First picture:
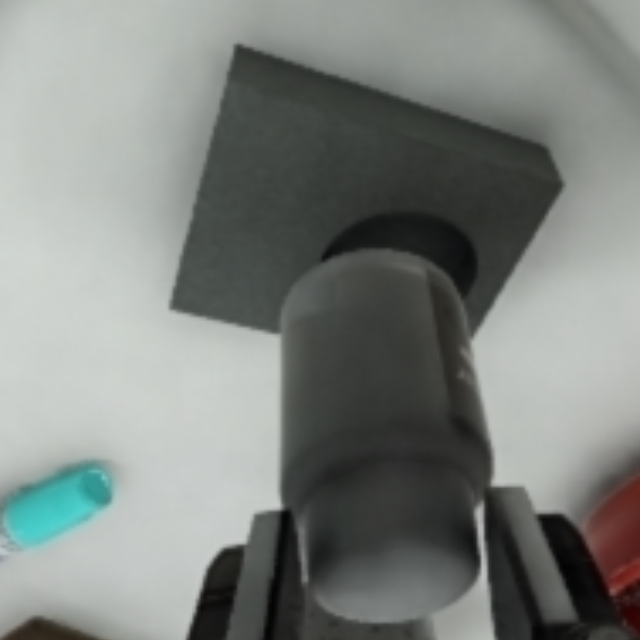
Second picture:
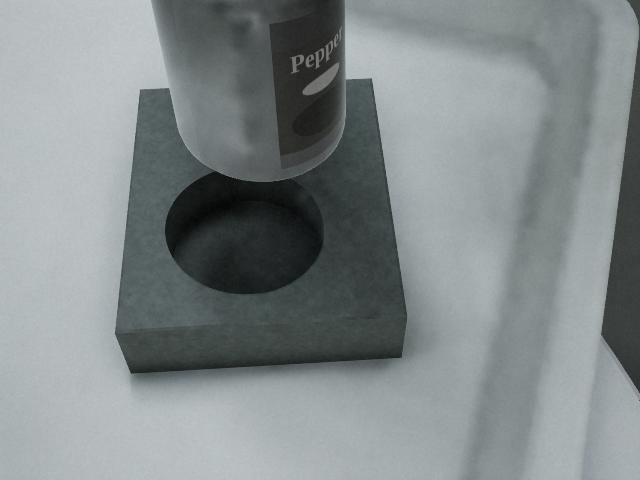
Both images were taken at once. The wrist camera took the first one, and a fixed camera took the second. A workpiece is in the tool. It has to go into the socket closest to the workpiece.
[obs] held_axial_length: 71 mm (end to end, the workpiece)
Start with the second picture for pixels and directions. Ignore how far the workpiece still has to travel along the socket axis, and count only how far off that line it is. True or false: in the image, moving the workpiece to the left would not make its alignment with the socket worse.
True

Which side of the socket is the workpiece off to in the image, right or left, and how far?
Right, 7.2 mm

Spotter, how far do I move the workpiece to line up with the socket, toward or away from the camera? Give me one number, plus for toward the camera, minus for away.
+11.3 mm

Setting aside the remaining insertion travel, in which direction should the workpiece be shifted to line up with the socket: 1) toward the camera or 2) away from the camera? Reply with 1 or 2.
1
